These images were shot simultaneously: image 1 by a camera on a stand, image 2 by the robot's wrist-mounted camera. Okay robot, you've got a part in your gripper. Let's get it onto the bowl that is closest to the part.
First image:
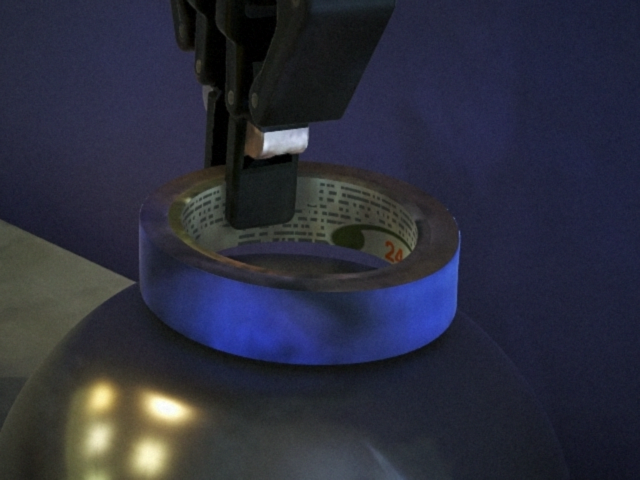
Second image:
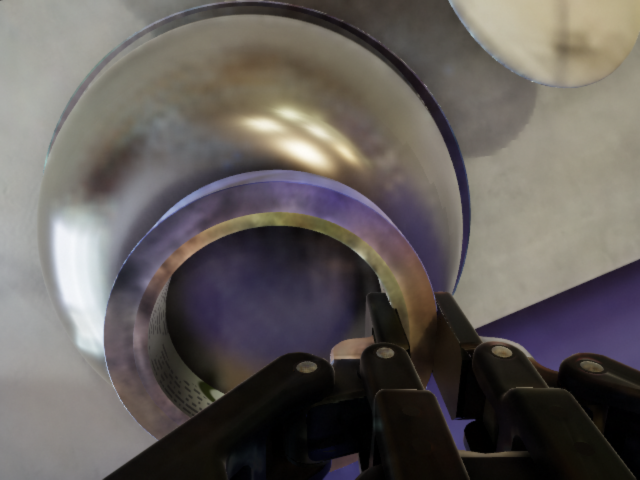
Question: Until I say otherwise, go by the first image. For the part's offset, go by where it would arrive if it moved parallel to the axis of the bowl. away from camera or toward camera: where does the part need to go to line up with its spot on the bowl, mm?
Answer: toward camera, 13.4 mm
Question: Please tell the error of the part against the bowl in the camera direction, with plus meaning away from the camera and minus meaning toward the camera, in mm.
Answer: +13.4 mm
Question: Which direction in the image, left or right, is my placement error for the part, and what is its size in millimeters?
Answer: Right, 1.5 mm
